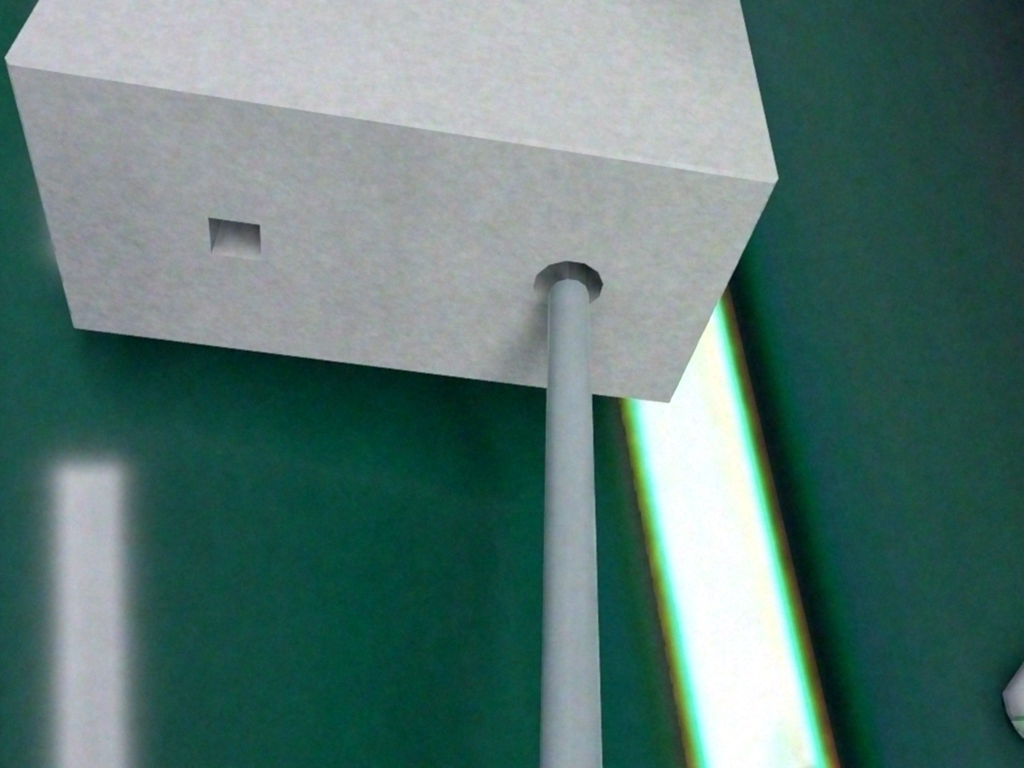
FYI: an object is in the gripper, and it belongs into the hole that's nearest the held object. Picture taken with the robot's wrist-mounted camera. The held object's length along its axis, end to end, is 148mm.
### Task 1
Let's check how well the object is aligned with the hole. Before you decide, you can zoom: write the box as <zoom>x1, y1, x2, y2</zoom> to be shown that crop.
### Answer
<zoom>430, 190, 680, 440</zoom>
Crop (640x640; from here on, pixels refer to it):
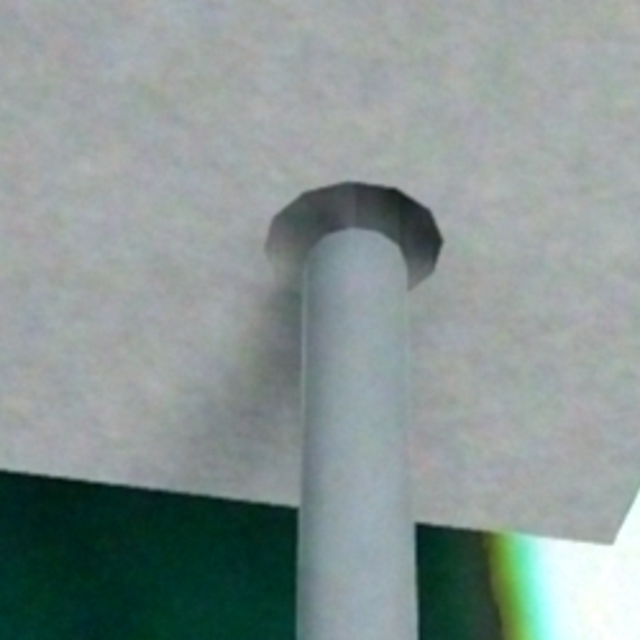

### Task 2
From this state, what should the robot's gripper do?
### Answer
Swing the object's rear end 8° to the far side, pivoting on its leading end. Then guide it straight in.

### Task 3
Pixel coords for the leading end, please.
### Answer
[355, 268]

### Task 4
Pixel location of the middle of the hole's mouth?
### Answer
[353, 245]

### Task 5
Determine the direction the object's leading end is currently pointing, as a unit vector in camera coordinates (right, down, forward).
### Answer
[0.04, -0.69, 0.73]

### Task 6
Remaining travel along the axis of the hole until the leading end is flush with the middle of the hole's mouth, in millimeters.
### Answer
2.1 mm

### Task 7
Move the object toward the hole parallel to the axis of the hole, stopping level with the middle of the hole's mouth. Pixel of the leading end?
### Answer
[354, 246]
